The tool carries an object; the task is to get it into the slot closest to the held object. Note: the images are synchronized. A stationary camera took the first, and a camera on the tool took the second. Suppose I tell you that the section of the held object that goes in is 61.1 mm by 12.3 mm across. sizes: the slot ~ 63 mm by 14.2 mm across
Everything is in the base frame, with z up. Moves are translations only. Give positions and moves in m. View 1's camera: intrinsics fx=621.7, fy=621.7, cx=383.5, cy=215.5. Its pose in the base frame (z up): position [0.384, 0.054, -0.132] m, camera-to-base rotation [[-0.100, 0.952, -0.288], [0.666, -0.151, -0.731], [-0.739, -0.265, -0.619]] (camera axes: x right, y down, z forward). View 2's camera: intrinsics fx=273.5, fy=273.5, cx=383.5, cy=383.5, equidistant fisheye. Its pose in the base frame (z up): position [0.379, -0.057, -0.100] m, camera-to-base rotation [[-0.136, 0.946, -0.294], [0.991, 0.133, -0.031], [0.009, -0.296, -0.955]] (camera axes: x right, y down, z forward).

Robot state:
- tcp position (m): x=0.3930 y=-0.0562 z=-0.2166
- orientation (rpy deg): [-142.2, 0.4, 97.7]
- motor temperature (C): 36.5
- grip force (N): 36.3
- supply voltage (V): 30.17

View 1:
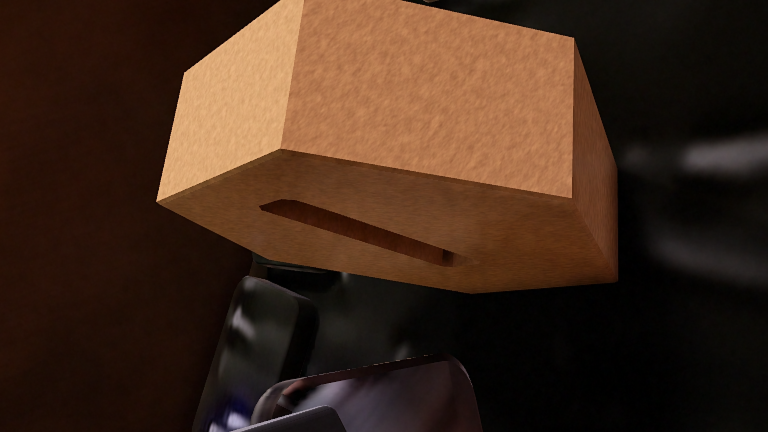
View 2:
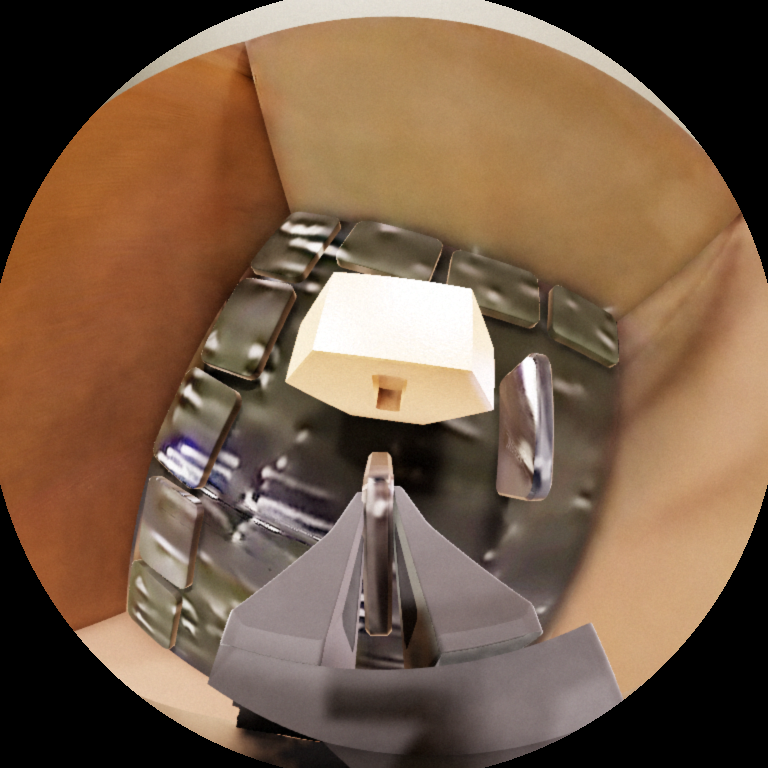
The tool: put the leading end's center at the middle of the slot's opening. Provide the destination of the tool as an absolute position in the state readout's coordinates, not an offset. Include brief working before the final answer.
Now at x=0.3930 y=-0.0562 z=-0.2166
Move by x=-0.0305 y=0.0002 z=0.0004
x: 0.3930 - 0.0305 = 0.3625
y: -0.0562 + 0.0002 = -0.0560
z: -0.2166 + 0.0004 = -0.2162
Answer: x=0.3625 y=-0.0560 z=-0.2162
